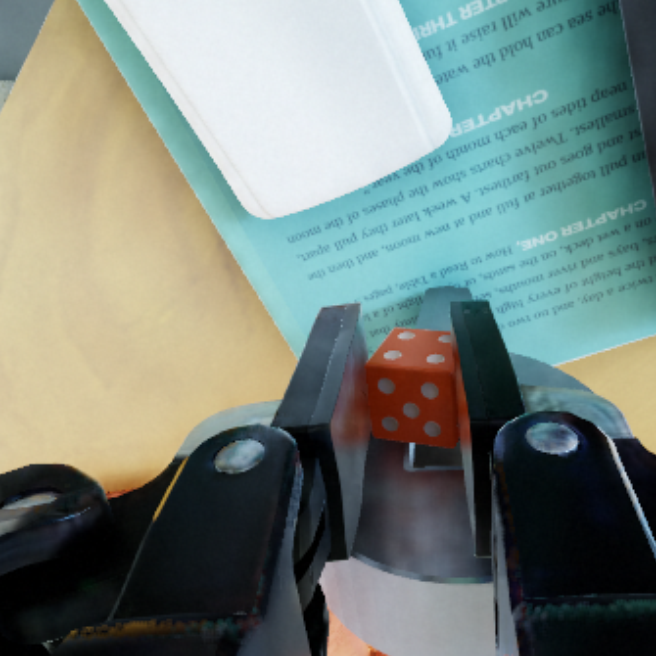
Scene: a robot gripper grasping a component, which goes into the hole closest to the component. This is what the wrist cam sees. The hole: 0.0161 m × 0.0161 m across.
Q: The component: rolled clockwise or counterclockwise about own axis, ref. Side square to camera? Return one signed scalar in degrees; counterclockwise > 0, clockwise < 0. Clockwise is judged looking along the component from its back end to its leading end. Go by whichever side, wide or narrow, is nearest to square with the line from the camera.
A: -19
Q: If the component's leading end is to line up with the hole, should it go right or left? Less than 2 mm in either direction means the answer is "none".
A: Right
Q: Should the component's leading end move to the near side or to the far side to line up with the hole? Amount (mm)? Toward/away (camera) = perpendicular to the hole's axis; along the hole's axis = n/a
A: 2.6 mm to the near side
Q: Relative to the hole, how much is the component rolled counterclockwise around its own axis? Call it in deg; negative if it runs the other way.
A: -16
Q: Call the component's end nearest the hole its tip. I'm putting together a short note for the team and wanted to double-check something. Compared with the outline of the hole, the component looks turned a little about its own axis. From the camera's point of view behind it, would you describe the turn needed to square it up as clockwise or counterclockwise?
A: Counterclockwise
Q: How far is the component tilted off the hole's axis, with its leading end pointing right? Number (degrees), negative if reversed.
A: +1
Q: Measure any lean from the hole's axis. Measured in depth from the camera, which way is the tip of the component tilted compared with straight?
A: Toward the camera
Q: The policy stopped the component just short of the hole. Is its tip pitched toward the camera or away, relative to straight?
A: Its tip is pitched toward the camera.
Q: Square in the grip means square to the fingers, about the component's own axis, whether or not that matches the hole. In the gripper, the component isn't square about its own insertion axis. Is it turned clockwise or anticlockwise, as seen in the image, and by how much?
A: clockwise, 18°
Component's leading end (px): [424, 420]
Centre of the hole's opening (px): [456, 433]
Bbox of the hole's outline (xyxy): [408, 403, 507, 467]
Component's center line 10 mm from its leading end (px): [421, 371]
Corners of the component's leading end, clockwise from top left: [399, 394], [474, 402], [455, 451], [371, 439]
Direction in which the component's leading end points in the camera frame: [0.07, 0.90, 0.42]
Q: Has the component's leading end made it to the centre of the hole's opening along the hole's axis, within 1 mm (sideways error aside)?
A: Yes
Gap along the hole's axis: 1.0 mm
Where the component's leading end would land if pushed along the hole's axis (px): [425, 424]
